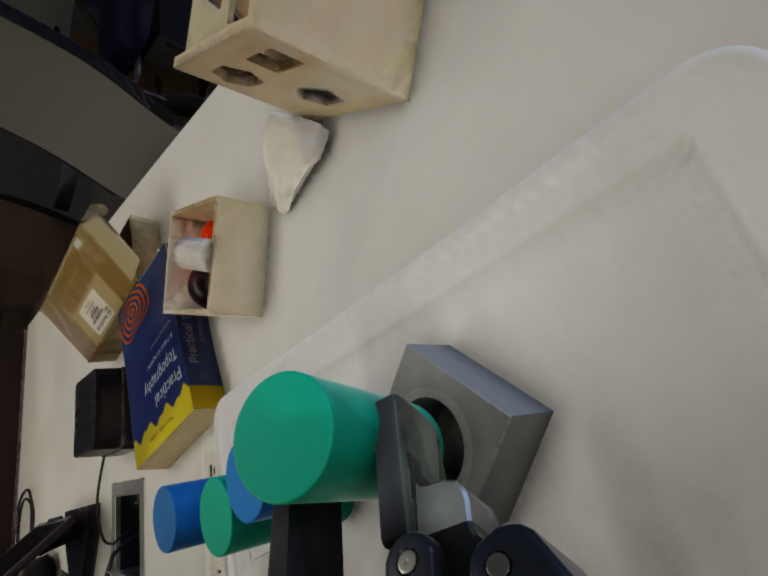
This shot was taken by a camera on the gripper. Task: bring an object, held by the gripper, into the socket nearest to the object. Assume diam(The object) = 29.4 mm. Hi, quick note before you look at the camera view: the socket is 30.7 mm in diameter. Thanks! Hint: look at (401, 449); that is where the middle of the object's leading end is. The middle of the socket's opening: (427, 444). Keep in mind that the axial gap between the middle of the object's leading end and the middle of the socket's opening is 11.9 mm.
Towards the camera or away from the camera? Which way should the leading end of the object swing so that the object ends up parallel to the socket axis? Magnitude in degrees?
Towards, 19°
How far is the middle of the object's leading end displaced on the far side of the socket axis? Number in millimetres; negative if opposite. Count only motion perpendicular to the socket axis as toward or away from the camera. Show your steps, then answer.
Leading end at (401, 449), socket at (427, 444)
Gap along the axis ≈ 11.9 mm
Pushed straight in, it lands at (427, 445)
Its miss has a component of 0.7 px away from the camera
Scale that way ≈ 2.17 px/mm
Offset = 0.7 / 2.17 = 0.3 mm
=> 0.3
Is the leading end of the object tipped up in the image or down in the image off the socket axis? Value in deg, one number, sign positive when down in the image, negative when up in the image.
7
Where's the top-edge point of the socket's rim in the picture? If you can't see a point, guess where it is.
(419, 397)
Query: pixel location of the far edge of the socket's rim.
(396, 449)
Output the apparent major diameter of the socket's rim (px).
96 px
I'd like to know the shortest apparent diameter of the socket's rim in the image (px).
67 px
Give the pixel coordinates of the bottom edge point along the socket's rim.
(436, 492)
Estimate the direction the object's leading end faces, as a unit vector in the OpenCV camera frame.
[0.50, 0.31, 0.81]
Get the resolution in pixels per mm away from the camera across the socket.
2.2
